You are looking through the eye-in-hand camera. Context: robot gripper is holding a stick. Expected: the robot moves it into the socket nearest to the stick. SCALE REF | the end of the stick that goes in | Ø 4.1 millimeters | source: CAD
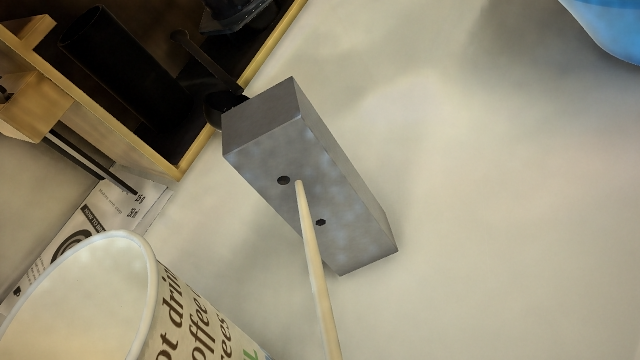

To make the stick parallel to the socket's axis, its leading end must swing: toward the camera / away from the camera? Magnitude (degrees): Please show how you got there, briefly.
If it were straight, the stick would be seen about 45° from end-on
It's seen about 39° from end-on
Its tail end leans 45 - 39 = 6° toward the camera, so its leading end points away from the camera
Answer: toward, 6°
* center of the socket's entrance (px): [283, 180]
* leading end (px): [298, 182]
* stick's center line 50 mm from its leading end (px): [316, 270]
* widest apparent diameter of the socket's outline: 13 px
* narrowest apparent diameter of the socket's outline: 9 px
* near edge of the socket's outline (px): [282, 175]
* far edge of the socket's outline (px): [284, 185]
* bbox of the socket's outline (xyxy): [277, 175, 290, 185]
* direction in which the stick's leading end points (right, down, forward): [-0.16, -0.61, 0.77]
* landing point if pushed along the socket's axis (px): [297, 180]
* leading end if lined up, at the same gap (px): [284, 182]
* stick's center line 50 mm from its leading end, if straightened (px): [316, 279]
